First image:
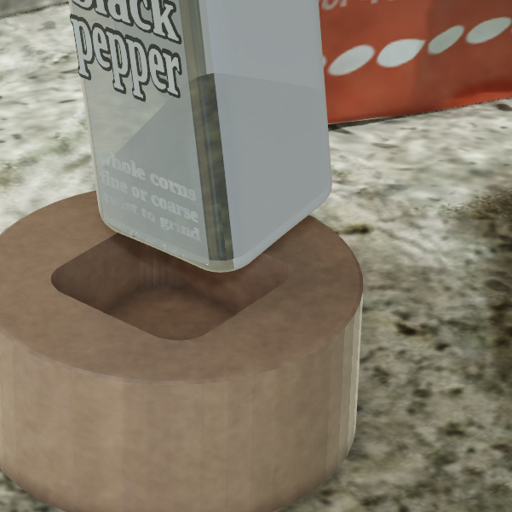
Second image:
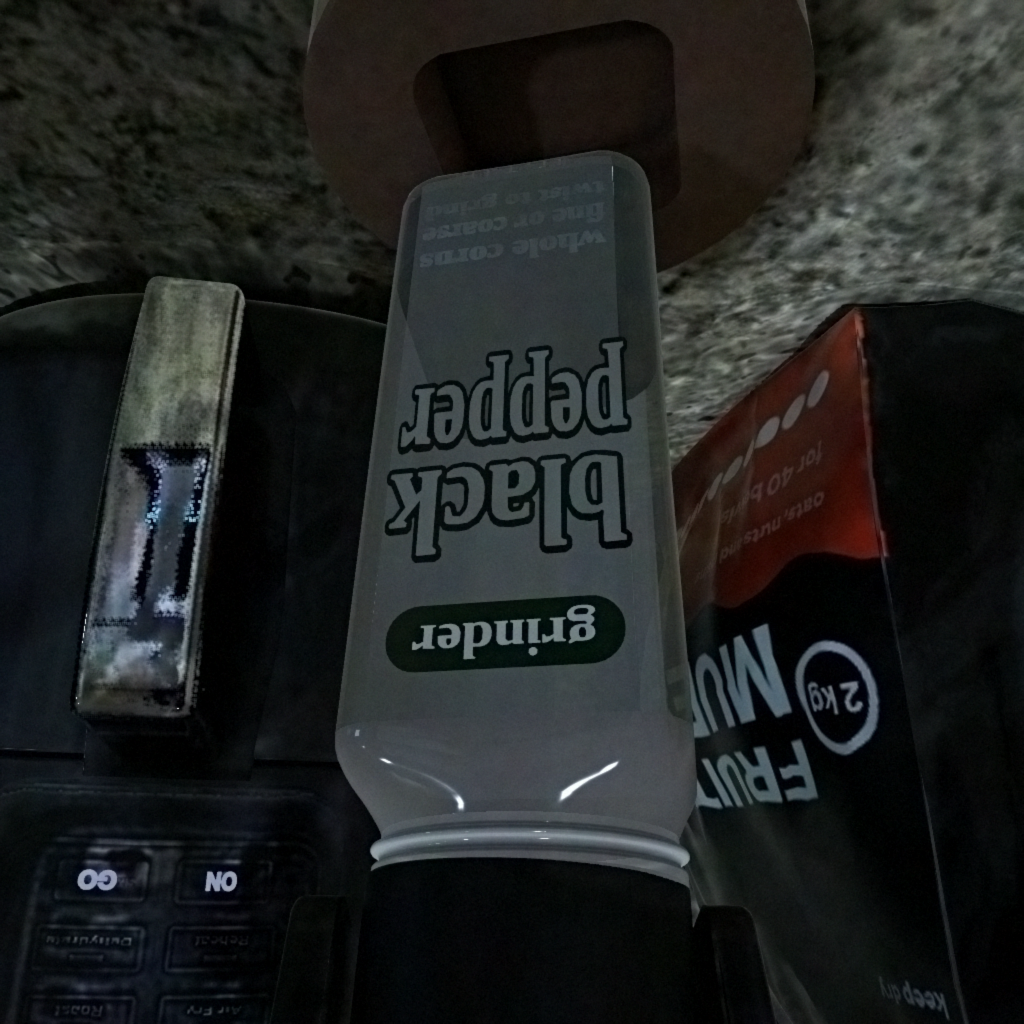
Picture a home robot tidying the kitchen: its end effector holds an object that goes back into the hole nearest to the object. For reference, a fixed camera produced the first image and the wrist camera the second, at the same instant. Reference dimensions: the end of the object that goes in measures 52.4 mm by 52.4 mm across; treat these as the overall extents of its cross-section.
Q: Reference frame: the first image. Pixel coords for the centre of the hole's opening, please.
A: [170, 275]
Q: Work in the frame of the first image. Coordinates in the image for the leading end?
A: [216, 210]
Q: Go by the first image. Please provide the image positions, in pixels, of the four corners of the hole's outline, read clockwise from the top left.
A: [34, 280], [159, 208], [304, 270], [182, 348]
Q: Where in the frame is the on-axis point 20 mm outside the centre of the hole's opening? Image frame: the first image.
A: [170, 214]
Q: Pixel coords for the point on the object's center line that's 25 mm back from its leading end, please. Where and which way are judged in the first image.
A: [208, 136]
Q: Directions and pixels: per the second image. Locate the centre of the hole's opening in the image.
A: [555, 143]
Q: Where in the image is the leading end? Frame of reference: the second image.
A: [539, 250]
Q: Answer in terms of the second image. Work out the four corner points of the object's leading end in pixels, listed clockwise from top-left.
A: [403, 177], [639, 139], [654, 311], [461, 335]
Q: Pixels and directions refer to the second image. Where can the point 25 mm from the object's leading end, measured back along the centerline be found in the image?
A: [538, 332]
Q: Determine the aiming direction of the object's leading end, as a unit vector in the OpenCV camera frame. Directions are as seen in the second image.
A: [0.03, -0.86, 0.51]
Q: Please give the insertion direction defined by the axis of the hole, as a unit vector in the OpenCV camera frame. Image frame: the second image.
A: [0.01, -0.93, 0.37]
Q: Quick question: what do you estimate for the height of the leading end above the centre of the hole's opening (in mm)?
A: 18
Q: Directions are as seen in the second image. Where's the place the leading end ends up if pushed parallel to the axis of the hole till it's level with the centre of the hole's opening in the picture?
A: [539, 188]
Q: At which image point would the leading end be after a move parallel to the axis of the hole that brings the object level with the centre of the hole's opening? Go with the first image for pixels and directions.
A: [215, 265]
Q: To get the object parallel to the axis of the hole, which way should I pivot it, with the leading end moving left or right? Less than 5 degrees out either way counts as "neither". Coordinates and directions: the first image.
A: left
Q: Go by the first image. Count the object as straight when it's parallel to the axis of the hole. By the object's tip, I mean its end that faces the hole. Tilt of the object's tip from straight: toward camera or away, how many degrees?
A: Away, 6°
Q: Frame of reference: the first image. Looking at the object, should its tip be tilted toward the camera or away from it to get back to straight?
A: toward
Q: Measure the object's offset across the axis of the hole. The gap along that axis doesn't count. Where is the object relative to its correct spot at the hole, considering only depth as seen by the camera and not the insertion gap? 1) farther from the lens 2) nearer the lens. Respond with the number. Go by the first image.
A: 1
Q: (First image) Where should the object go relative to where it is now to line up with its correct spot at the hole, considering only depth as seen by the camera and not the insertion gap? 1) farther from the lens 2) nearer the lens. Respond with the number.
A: 2
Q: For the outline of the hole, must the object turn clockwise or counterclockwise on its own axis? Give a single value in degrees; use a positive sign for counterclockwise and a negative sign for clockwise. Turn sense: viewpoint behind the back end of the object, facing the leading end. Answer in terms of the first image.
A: 1
